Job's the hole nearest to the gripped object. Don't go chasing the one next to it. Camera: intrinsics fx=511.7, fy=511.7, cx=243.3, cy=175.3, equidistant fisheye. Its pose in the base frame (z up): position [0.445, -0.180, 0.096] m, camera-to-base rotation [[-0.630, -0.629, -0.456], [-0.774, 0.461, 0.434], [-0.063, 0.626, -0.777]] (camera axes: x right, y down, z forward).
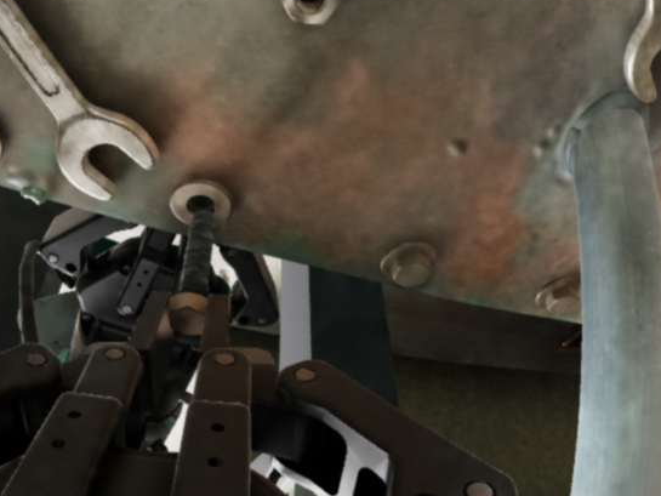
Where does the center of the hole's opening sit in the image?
(201, 206)
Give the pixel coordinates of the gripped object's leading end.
(204, 217)
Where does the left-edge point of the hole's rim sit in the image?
(186, 203)
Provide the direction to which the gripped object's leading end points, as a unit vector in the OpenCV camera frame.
[0.05, -0.64, 0.77]
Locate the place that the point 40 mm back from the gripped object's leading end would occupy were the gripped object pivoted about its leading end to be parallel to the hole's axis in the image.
(189, 304)
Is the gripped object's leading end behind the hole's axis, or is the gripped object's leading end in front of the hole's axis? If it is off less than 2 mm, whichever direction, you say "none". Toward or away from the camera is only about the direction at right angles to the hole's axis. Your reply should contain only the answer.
Behind
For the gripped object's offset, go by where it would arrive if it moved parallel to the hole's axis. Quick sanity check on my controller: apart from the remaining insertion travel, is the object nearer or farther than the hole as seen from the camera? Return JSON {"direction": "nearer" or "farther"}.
{"direction": "farther"}
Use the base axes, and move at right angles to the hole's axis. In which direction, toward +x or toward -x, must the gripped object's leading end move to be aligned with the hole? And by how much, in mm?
+x, 3.1 mm
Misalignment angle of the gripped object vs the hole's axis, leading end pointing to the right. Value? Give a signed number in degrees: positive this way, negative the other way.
-1
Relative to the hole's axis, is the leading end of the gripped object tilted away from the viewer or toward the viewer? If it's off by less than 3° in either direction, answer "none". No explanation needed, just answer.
none
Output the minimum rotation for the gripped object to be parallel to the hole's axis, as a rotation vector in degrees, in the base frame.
[0, 1, 0]
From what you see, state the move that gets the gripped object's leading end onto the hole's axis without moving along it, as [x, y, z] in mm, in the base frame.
[3.1, -0.9, 0.0]
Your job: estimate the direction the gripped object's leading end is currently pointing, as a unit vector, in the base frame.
[0.03, 0.00, -1.00]
